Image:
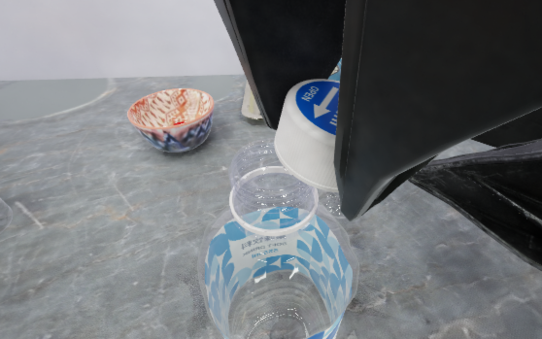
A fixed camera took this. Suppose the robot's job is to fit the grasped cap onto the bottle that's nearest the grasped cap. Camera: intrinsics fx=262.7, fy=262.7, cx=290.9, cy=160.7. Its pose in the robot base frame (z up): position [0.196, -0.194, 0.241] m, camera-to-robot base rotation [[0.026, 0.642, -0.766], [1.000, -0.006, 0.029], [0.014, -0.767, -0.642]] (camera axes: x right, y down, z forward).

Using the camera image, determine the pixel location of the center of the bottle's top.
(274, 160)
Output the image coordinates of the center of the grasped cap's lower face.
(326, 150)
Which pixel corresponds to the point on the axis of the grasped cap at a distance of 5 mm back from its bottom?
(332, 137)
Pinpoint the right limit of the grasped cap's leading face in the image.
(376, 160)
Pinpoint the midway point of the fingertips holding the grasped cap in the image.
(341, 140)
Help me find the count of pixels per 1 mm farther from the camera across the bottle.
2.1
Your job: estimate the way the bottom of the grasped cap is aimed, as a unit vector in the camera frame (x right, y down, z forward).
[-0.21, 0.69, 0.69]
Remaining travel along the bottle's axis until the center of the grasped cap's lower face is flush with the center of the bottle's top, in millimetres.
5.4 mm
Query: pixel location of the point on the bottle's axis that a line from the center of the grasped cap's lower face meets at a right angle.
(273, 146)
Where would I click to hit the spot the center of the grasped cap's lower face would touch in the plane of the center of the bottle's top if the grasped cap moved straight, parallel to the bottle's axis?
(324, 164)
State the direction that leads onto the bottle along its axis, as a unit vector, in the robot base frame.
[0.00, 0.00, -1.00]
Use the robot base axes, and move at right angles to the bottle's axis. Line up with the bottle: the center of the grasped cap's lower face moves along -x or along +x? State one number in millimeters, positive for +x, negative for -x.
-2.0
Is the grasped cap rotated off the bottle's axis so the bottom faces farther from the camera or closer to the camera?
farther
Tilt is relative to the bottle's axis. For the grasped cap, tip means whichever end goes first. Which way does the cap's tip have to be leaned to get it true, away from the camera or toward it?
Toward
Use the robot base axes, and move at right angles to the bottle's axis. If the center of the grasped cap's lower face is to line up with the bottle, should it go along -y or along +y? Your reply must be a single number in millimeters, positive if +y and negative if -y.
-15.1
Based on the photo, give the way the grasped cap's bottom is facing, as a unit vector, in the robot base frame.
[-0.09, -0.19, -0.98]
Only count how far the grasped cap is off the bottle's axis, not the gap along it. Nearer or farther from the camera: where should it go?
farther
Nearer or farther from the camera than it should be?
nearer
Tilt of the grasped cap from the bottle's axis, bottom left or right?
left
